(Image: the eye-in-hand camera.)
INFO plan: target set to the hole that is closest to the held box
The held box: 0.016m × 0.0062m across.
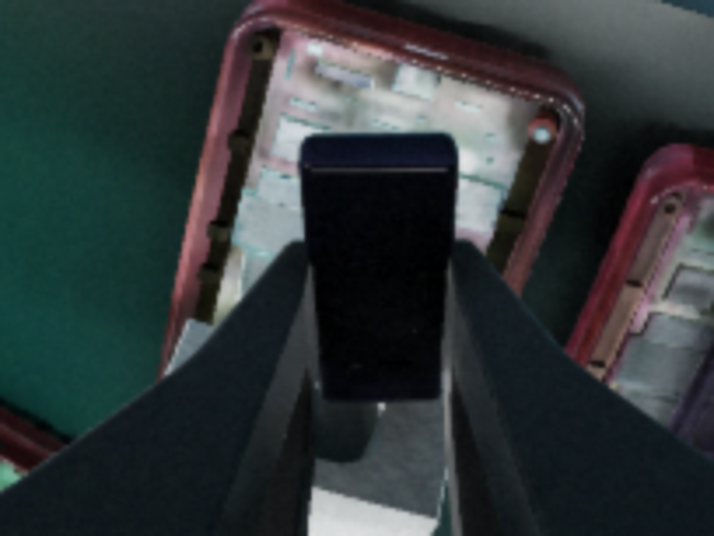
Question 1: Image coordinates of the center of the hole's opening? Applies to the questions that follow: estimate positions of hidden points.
(303, 414)
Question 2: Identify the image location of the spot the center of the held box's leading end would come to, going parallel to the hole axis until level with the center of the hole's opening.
(377, 397)
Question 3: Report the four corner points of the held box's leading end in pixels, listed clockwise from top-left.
(320, 373), (440, 371), (442, 405), (319, 407)
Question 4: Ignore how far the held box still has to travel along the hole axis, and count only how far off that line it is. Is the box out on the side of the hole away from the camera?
Yes
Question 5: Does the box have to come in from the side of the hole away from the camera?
Yes
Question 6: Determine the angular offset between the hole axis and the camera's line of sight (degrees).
31 degrees
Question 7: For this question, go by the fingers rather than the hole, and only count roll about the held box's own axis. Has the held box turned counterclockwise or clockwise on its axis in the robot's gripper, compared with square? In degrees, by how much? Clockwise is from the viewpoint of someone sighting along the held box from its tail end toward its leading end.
counterclockwise, 1 degree
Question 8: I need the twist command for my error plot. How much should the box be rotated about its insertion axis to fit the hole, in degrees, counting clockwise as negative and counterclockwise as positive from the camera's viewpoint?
-12°
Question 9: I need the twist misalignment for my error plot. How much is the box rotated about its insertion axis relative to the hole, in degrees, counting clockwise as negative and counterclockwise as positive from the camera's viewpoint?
12°
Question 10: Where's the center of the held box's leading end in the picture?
(381, 389)
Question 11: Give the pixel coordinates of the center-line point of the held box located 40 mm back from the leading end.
(378, 186)
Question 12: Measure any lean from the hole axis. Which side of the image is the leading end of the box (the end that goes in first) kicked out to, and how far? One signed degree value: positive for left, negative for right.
-12°
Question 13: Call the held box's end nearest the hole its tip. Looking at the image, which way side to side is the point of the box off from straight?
Right
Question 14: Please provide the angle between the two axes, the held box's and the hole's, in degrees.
12 degrees
